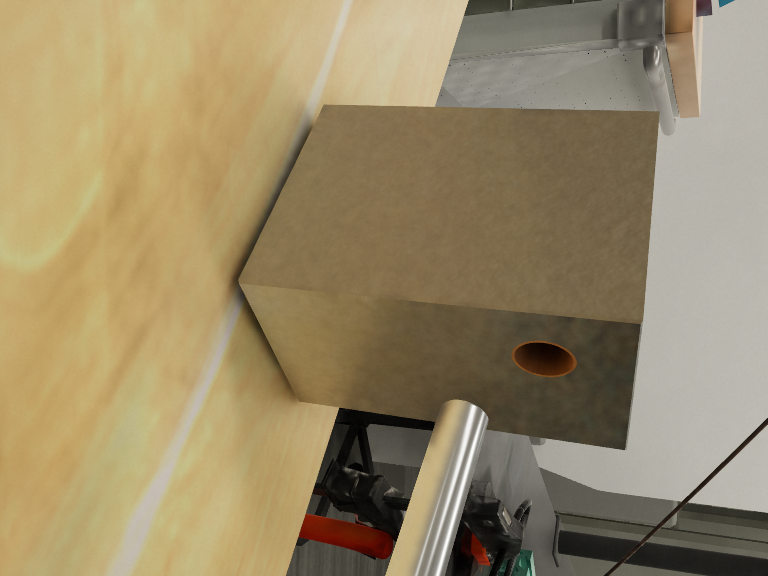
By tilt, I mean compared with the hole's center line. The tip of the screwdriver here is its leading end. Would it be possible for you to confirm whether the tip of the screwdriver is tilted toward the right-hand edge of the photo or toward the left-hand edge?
It is tilted toward the right-hand edge.
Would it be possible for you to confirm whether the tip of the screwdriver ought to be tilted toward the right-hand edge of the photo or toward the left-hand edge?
It ought to be tilted toward the left-hand edge.
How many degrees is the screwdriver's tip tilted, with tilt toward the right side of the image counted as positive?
4°
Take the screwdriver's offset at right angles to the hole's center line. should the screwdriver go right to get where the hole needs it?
yes
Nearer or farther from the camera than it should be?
nearer
